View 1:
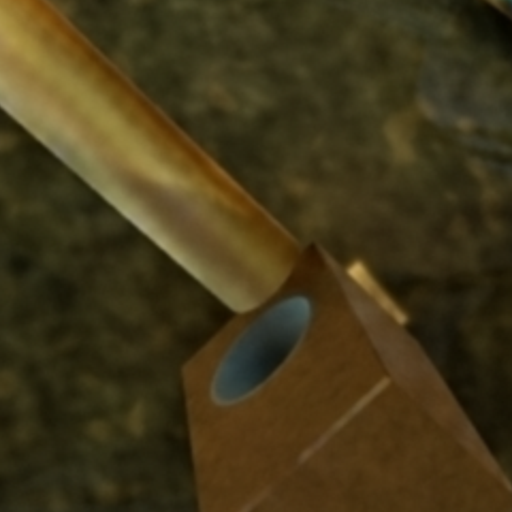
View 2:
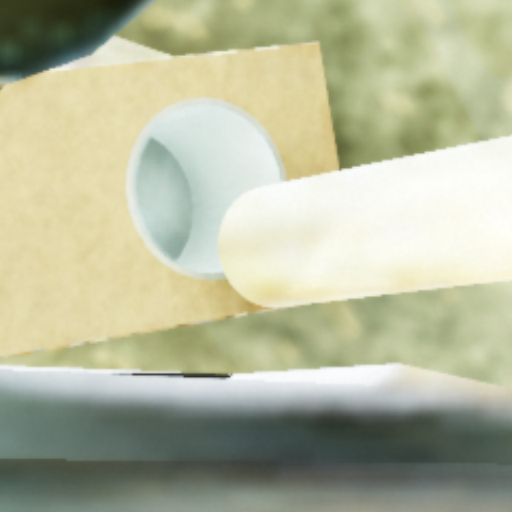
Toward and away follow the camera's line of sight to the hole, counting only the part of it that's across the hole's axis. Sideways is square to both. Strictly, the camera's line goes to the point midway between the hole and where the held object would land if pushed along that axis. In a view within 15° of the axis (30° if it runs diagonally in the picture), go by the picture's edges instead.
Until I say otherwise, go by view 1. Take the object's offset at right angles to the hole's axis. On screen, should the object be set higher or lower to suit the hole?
lower

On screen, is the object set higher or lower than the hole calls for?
higher

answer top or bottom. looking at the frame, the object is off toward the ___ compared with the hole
top
